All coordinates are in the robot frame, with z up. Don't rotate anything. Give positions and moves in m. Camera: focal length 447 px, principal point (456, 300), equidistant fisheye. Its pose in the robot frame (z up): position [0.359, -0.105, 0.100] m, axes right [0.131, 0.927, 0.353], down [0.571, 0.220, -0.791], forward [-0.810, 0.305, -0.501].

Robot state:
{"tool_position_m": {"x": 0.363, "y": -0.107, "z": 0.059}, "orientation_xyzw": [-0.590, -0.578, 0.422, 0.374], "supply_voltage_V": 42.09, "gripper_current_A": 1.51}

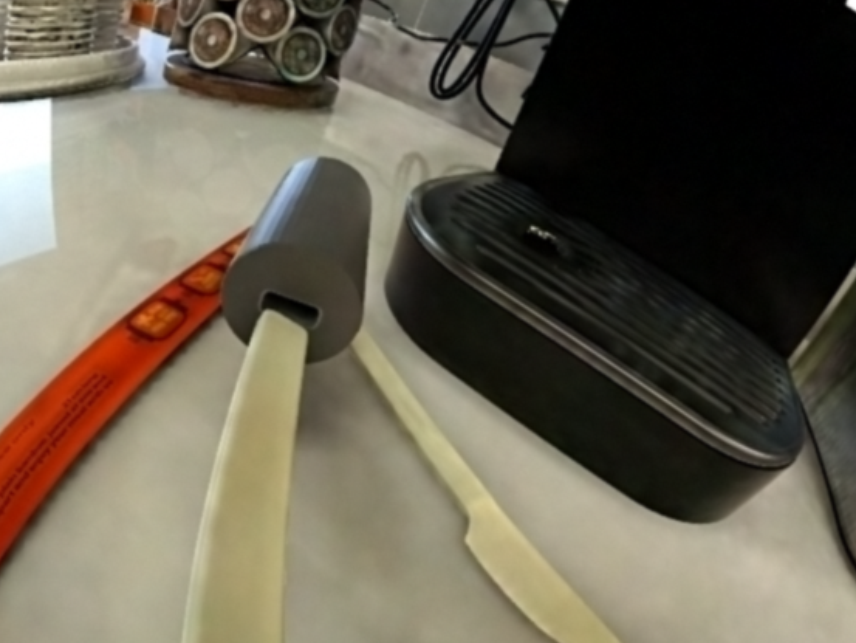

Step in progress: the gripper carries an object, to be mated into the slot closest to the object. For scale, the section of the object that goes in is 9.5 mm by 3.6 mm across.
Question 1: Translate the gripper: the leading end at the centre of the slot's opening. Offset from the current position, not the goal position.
{"x": -0.004, "y": 0.000, "z": 0.000}
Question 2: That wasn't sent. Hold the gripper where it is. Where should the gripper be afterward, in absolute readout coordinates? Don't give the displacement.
{"x": 0.363, "y": -0.107, "z": 0.059}
